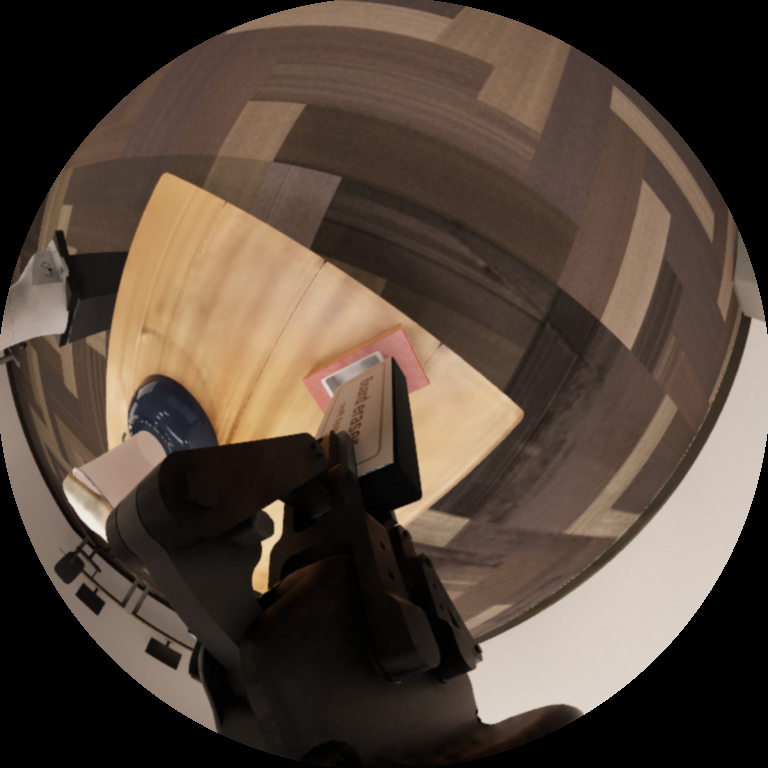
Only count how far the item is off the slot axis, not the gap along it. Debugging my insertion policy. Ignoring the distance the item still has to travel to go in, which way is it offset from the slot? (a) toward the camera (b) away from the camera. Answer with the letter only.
a

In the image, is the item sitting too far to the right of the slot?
Yes

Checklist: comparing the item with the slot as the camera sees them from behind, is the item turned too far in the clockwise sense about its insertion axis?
No

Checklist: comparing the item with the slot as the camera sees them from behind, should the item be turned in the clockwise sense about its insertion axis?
Yes
